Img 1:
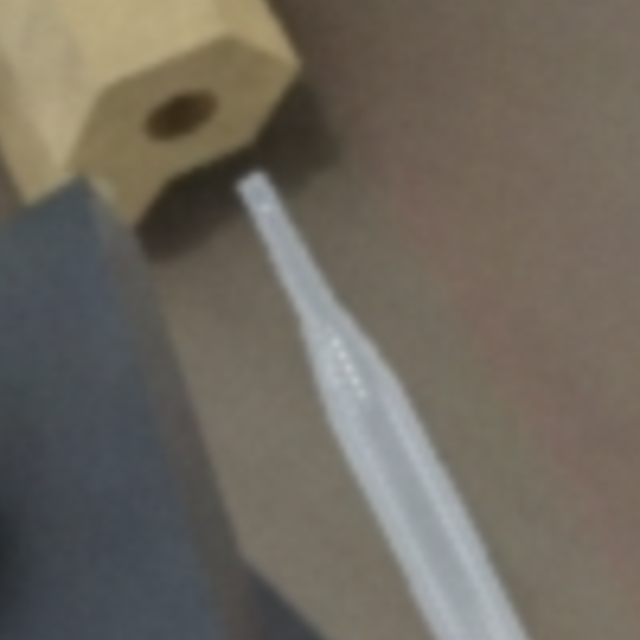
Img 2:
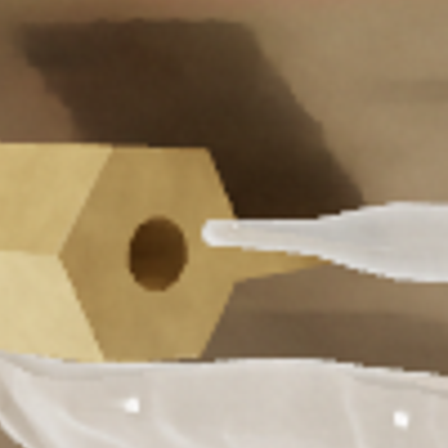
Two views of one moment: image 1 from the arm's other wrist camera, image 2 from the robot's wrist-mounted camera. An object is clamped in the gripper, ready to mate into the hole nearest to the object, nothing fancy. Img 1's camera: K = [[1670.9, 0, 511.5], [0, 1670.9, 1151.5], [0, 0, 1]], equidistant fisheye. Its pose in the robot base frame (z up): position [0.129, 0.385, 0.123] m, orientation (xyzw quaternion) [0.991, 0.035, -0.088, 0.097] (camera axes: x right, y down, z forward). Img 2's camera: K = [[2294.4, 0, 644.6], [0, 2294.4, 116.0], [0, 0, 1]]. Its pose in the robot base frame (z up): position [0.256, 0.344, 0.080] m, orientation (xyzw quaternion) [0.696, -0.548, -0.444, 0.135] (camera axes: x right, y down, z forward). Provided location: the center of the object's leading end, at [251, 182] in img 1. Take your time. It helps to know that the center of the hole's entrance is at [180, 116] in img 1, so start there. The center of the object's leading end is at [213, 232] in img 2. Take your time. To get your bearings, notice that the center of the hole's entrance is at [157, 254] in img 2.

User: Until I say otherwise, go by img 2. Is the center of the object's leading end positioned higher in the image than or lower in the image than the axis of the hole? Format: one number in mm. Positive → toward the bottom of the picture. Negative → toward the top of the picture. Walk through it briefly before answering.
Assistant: Leading end at [213, 232], hole at [157, 254]
Gap along the axis ≈ 10.3 mm
Pushed straight in, it lands at [146, 227]
Its miss has a component of 25.6 px toward the top of the picture
Scale that way ≈ 9.87 px/mm
Offset = 25.6 / 9.87 = 2.6 mm
Final answer: -2.6

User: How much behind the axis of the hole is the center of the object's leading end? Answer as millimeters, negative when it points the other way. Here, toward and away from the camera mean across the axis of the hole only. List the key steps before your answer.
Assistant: Img 2: leading end at [213, 232], hole at [157, 254]
Img 1: leading end at [251, 182], hole at [180, 116]
Let g be the gap along the axis, d the offset away from img 2's camera, and s the offset downward in img 2
s ≈ -2.6 mm
In img 2 it looks 5.2 mm out along the axis: 0.63 g + 0.77 d + 0.01 s = 5.2
In img 1 it looks 8.9 mm out along the axis: 0.85 g + 0.41 d - 0.33 s = 8.9
Solving: g = 10.2 mm, d = -1.6 mm
Final answer: -1.6
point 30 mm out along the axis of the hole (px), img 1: [305, 361]
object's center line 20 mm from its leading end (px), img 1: [338, 351]
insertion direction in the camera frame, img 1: [-0.43, -0.90, -0.09]
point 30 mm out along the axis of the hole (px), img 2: [364, 269]
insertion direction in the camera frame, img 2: [-0.78, -0.01, 0.63]
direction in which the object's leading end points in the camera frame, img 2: [-0.79, 0.00, 0.62]
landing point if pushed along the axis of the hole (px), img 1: [210, 103]

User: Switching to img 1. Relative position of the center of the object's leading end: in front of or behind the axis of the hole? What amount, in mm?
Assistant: behind, 0.3 mm

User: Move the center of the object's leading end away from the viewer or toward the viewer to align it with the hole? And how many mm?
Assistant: toward, 0.3 mm
